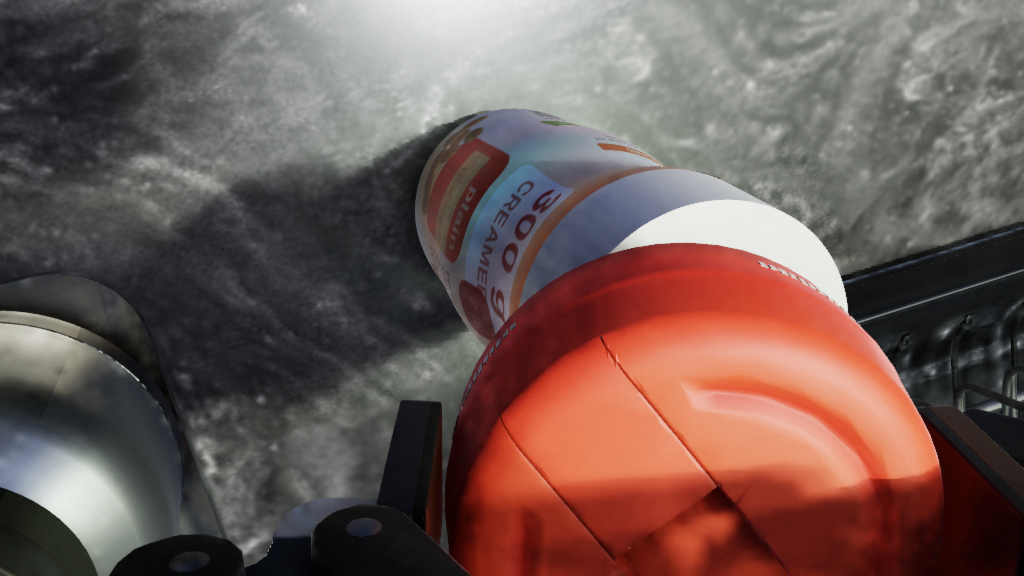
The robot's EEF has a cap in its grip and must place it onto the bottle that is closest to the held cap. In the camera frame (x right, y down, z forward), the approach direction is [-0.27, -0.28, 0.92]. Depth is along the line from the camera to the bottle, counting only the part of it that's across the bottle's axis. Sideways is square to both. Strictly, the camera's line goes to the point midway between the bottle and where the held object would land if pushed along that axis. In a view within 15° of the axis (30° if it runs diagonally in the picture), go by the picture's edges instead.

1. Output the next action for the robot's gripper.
Swing the cap's tail end 12° up in the image and 9° away from the camera, pivoting on its leading end. Move the cap 18 mm up in the image and 16 mm away from the camera. Then guide it straight on.
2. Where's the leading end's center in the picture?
[665, 451]
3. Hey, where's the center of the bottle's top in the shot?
[707, 359]
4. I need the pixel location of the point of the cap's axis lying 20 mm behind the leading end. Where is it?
[686, 515]
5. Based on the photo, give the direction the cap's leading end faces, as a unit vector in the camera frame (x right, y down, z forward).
[-0.01, -0.33, 0.94]
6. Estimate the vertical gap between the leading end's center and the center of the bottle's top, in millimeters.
33
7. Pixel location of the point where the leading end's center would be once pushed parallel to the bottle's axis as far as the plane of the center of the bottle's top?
[599, 381]
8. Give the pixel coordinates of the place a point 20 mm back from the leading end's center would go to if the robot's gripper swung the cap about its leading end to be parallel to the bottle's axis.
[719, 507]
